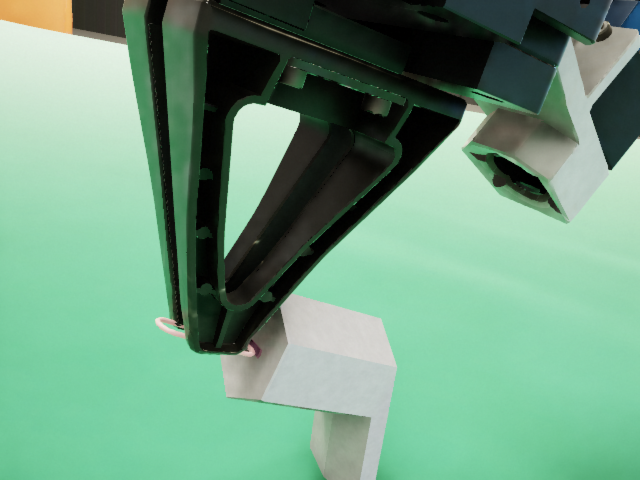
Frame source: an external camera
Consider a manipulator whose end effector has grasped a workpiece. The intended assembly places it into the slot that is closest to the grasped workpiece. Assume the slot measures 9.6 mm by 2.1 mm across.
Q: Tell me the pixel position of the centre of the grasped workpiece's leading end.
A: [253, 350]
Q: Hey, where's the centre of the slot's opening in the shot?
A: [251, 344]
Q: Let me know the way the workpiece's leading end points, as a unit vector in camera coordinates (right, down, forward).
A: [0.72, 0.33, 0.61]
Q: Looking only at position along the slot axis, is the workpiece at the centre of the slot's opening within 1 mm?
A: Yes
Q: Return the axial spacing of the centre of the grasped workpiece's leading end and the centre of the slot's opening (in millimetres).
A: 0 mm
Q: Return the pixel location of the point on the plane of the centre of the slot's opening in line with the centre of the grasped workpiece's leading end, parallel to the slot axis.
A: [254, 350]
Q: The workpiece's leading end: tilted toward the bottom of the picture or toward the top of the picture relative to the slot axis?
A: Down
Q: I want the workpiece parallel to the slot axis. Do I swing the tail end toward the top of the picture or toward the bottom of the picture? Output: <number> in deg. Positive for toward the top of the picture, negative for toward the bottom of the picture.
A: -4
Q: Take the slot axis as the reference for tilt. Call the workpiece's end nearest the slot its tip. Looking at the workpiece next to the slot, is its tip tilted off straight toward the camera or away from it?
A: Its tip is tilted off away from the camera.
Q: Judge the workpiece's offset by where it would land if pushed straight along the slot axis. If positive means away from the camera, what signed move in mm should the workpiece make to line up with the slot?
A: +2 mm
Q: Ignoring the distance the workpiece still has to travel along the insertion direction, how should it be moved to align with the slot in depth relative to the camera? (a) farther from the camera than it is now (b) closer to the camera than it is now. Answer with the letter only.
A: a
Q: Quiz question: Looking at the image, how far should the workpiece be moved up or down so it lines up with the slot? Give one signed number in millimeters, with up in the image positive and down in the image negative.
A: +1 mm
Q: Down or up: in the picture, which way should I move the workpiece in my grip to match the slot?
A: up
